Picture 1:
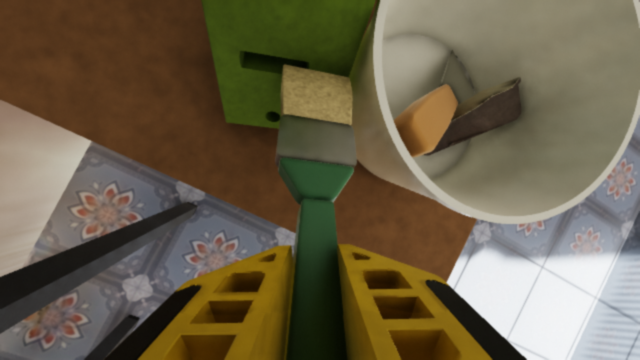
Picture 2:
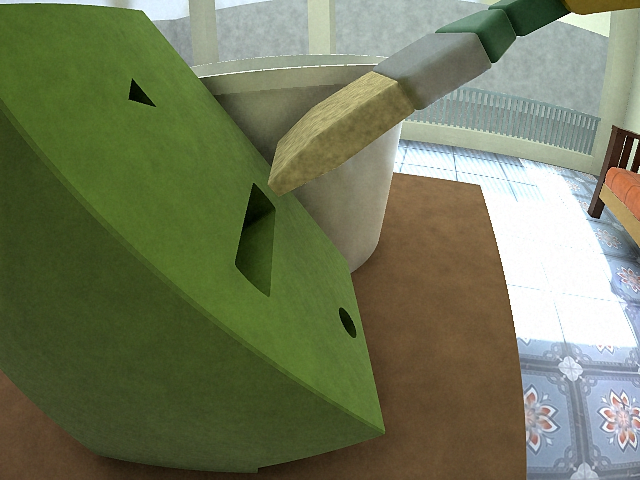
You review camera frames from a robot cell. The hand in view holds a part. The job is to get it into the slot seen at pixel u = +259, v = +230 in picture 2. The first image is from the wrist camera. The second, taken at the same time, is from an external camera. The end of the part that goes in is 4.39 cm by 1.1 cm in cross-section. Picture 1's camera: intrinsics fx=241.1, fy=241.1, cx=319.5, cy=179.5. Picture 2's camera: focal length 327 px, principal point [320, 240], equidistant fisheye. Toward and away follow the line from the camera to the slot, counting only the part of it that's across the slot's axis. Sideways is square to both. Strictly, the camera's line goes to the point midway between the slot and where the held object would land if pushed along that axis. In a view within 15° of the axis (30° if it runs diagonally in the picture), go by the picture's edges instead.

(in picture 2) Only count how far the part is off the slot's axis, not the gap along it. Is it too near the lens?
No

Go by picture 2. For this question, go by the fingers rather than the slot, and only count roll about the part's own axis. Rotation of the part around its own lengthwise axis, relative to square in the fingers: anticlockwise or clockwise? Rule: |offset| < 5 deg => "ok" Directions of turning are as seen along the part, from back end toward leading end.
Clockwise

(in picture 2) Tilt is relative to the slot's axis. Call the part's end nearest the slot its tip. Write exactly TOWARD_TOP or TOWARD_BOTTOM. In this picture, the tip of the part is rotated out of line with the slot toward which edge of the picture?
TOWARD_BOTTOM

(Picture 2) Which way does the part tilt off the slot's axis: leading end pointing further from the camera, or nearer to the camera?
Further

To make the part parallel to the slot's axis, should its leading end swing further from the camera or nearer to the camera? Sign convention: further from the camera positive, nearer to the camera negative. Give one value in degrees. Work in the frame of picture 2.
-2
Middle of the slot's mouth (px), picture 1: [274, 64]
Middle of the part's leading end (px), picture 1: [316, 74]
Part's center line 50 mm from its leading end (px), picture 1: [316, 131]
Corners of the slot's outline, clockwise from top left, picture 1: [238, 50], [310, 62], [307, 78], [240, 67]
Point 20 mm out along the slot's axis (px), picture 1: [272, 85]
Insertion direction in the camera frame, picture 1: [-0.01, -0.87, 0.49]
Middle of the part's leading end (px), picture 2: [277, 164]
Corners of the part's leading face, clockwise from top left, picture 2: [277, 140], [285, 151], [278, 199], [266, 185]
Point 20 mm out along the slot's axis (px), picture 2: [318, 192]
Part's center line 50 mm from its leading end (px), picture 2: [401, 80]
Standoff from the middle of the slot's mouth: 0.0088 m
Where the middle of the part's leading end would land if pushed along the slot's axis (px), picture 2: [257, 178]
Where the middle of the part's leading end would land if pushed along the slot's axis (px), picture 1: [316, 65]
